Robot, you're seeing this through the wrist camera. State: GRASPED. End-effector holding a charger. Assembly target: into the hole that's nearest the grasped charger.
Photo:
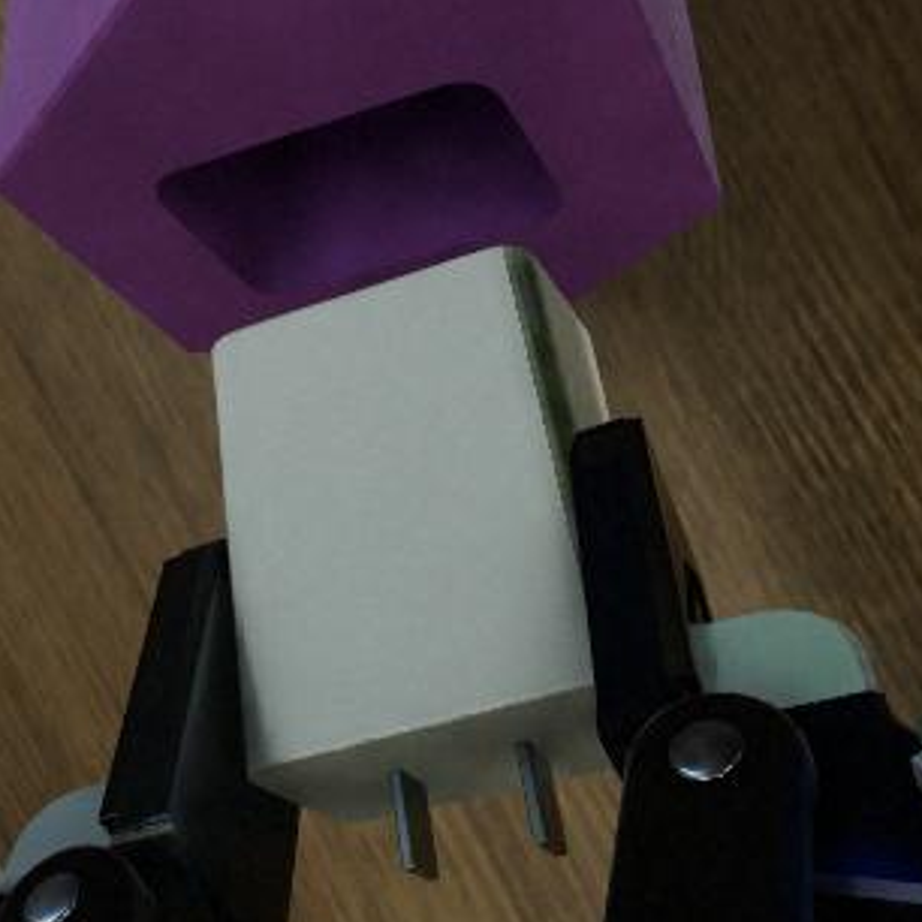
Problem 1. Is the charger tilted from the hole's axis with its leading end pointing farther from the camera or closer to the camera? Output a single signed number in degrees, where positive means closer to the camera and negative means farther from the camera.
-5.5

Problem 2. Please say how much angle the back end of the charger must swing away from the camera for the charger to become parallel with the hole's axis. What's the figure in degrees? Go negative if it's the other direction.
5.5

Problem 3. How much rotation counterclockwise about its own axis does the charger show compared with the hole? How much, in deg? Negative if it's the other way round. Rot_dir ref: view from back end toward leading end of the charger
-1.3

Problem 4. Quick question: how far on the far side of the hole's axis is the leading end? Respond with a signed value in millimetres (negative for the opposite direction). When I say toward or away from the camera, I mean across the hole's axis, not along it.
-1

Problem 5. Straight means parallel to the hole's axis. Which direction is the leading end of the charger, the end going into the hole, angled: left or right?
left

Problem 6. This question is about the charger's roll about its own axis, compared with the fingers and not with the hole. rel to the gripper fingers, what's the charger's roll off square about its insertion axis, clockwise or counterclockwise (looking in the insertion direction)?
counterclockwise

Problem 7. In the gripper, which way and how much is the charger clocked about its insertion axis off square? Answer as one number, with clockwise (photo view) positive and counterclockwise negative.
-2.2°

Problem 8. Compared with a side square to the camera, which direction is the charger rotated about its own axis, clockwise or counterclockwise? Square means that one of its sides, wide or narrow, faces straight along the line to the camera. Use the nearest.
Counterclockwise
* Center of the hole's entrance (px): [360, 198]
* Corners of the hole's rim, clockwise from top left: [140, 183], [486, 66], [572, 213], [261, 301]
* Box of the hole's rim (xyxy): [140, 66, 572, 301]
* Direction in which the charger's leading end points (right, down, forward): [-0.10, -0.83, 0.55]
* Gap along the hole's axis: 20 mm
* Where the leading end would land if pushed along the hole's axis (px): [394, 194]
